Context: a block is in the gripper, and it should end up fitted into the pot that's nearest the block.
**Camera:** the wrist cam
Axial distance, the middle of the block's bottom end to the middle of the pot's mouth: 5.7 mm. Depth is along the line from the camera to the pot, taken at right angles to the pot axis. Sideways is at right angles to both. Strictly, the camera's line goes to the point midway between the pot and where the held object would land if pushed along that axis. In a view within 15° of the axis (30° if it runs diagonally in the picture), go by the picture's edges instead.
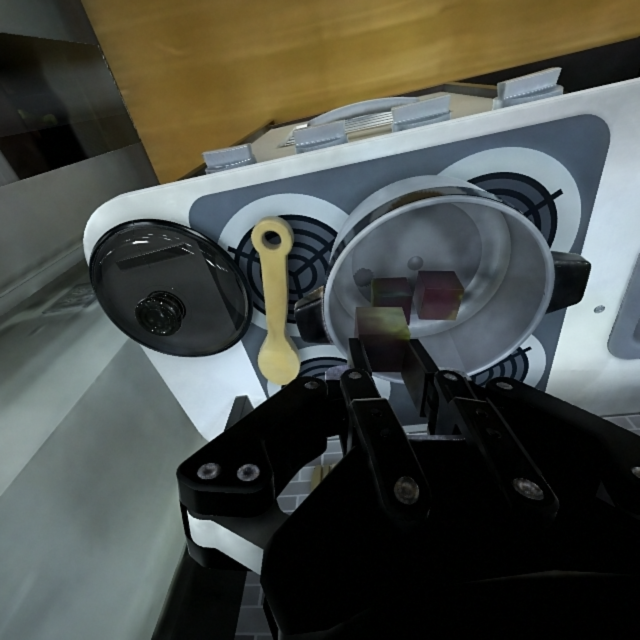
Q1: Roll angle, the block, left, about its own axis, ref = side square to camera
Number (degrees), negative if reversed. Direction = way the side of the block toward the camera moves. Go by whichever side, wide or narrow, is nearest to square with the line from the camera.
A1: -13
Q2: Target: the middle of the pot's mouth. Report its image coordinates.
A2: (433, 309)
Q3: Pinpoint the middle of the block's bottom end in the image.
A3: (376, 325)
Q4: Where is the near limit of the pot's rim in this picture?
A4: (413, 210)
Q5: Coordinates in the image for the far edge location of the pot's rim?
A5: (448, 379)
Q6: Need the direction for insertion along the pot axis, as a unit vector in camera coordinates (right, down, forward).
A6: [0.05, -0.59, 0.81]
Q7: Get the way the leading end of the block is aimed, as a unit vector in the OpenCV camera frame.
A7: [0.03, -0.57, 0.82]
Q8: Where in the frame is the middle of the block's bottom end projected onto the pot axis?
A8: (435, 315)
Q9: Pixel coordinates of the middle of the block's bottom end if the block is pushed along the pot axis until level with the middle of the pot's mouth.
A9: (376, 319)
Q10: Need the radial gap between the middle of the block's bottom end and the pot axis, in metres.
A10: 0.0325 m
